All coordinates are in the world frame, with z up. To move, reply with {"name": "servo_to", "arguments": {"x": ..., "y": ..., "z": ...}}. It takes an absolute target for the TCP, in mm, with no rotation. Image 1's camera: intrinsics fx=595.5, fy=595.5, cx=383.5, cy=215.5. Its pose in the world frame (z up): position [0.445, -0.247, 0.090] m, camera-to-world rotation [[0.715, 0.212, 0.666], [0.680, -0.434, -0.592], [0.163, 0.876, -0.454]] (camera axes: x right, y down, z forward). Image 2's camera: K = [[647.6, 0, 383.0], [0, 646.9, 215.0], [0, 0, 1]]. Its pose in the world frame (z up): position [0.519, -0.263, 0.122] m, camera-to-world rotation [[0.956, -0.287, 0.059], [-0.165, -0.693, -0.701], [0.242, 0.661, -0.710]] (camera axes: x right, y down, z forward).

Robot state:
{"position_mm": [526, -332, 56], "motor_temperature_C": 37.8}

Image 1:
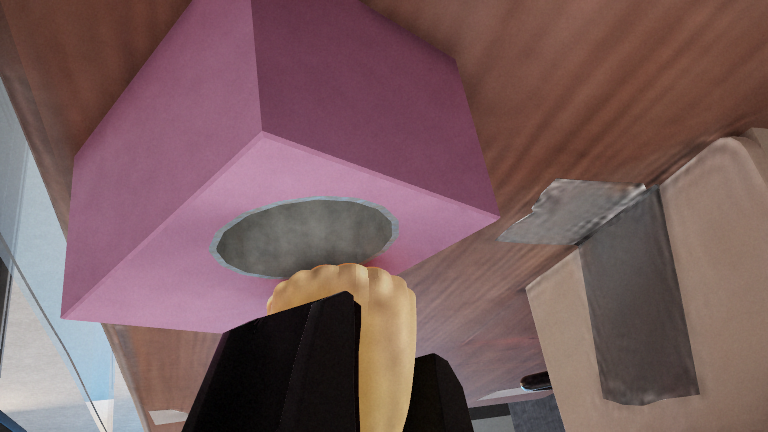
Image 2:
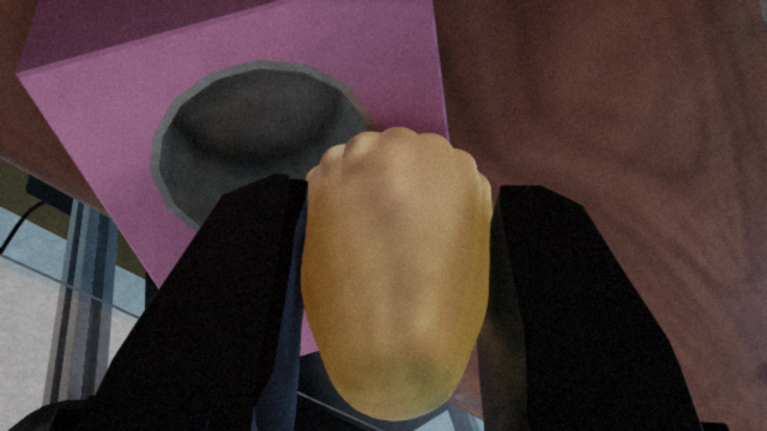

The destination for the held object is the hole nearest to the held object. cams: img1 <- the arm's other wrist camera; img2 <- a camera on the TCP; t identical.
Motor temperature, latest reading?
37.8 C
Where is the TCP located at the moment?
[526, -332, 56]
